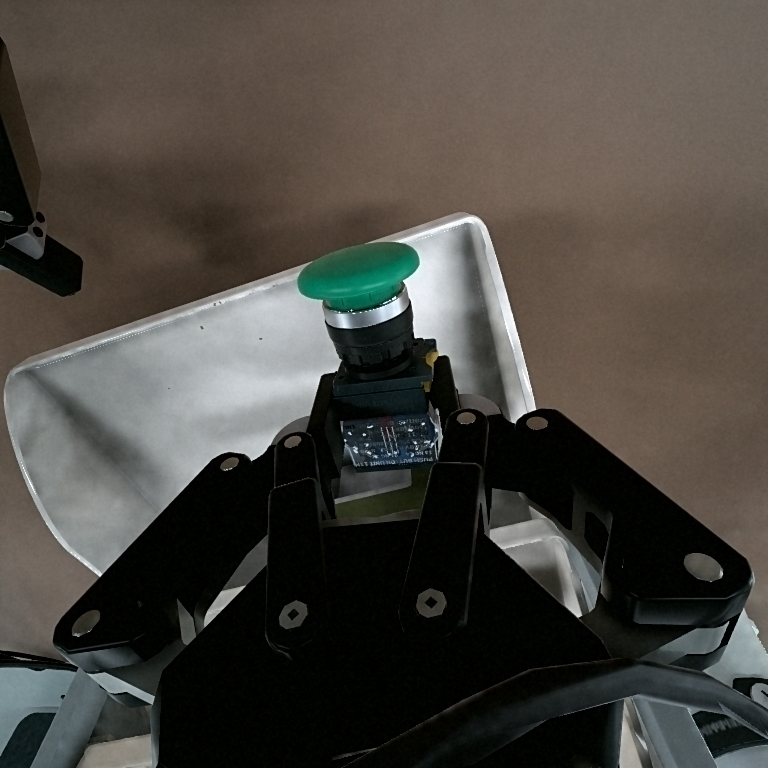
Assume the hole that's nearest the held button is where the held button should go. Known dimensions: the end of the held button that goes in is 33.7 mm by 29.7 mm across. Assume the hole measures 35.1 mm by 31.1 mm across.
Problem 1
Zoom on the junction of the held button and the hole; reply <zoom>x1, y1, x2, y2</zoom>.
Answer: <zoom>270, 140, 690, 560</zoom>
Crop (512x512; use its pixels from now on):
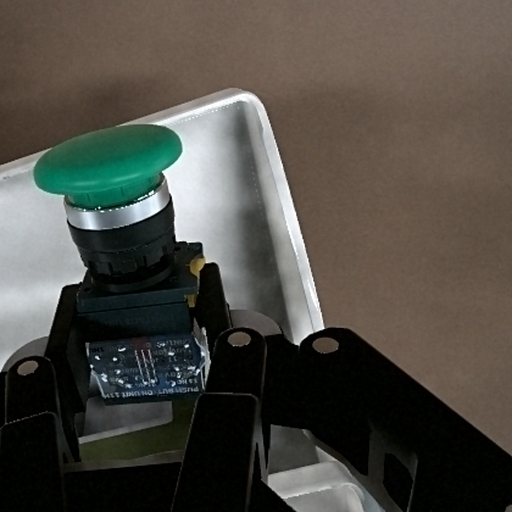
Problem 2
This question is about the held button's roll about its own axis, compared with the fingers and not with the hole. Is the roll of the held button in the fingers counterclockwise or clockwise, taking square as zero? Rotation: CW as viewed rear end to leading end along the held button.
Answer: Clockwise
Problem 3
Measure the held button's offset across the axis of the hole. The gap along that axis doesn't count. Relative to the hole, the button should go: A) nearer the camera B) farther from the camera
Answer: B
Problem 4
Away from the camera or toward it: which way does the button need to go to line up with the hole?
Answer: away
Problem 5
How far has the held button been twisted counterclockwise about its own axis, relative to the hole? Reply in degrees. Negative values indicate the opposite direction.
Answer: -5
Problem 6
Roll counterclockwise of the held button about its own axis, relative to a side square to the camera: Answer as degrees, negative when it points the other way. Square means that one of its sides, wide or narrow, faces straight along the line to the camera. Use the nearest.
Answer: -13
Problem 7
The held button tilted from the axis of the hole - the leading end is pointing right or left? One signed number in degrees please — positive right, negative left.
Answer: -8
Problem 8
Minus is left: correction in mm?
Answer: -16.9 mm
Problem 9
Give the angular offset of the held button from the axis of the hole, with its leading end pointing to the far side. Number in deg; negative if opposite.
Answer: -1
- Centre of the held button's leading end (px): (158, 372)
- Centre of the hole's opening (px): (116, 396)
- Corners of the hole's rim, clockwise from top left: (75, 378), (160, 355), (163, 417), (67, 440)
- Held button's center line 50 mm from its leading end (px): (126, 239)
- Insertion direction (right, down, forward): [0.33, 0.77, 0.54]
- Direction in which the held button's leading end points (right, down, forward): [0.20, 0.83, 0.51]
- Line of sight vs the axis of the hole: 49°
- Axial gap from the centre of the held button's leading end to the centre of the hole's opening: 11.8 mm
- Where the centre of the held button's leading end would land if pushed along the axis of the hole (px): (168, 395)
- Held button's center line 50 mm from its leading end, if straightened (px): (103, 250)
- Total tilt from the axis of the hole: 8°
